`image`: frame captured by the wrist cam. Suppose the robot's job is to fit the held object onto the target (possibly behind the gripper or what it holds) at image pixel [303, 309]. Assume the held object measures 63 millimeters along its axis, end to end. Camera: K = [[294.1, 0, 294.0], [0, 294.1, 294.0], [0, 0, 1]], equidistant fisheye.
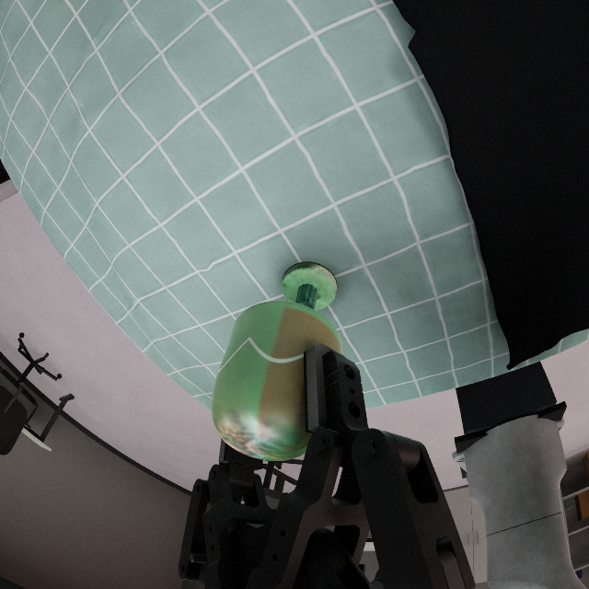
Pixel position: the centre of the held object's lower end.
(286, 344)

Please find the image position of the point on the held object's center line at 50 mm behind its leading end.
(266, 424)

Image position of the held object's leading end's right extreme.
(340, 356)

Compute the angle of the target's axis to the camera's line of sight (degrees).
41.6°

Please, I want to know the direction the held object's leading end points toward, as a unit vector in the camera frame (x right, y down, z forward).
[0.15, -0.57, 0.81]

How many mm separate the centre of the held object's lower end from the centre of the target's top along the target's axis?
34.8 mm

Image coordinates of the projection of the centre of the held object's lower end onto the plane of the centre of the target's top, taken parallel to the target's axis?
(296, 304)

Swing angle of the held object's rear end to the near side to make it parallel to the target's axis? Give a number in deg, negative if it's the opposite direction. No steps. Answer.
-3.3

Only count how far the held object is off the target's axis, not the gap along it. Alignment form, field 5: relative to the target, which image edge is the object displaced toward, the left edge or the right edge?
Left edge

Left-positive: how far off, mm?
5.6 mm

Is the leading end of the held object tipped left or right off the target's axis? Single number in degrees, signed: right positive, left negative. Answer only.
-0.1

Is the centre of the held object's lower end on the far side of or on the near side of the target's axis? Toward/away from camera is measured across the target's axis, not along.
Near side
